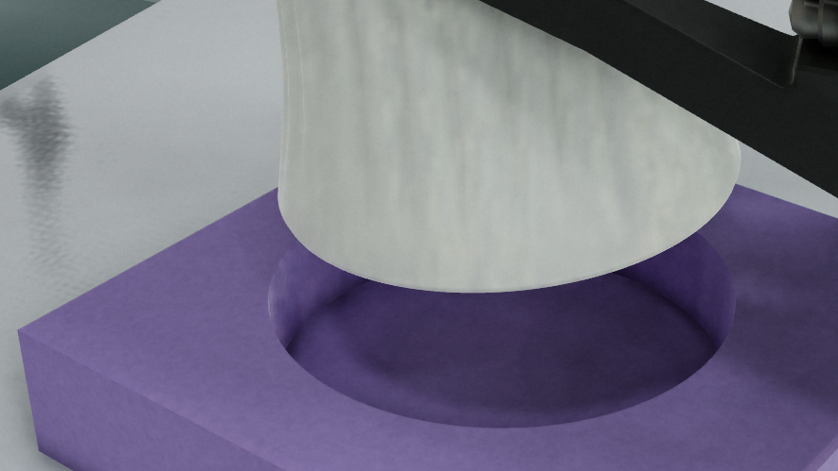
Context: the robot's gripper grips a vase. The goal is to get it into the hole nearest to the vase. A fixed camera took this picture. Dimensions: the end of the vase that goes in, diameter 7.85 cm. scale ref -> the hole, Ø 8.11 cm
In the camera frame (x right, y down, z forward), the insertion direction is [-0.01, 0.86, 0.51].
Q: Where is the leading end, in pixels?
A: [509, 173]
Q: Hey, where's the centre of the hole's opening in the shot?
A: [502, 286]
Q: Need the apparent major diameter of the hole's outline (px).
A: 468
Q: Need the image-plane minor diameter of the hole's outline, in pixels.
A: 252
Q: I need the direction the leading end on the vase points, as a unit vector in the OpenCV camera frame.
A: [0.08, 0.86, 0.50]
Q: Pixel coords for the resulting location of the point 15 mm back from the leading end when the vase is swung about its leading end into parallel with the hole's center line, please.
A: [509, 93]
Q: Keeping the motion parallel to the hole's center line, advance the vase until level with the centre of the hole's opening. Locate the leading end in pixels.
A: [508, 273]
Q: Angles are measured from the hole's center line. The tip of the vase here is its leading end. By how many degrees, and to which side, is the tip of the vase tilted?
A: 5.2° to the right
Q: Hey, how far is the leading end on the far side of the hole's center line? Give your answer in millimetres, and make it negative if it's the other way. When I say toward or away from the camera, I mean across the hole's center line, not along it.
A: 4
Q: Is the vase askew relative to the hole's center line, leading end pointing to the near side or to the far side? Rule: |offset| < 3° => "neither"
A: neither
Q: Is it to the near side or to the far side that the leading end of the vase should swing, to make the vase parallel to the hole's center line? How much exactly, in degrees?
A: 0.5° to the far side
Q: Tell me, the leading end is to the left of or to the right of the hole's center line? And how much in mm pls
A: 1 mm right
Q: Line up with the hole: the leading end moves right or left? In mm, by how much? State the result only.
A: 1 mm left
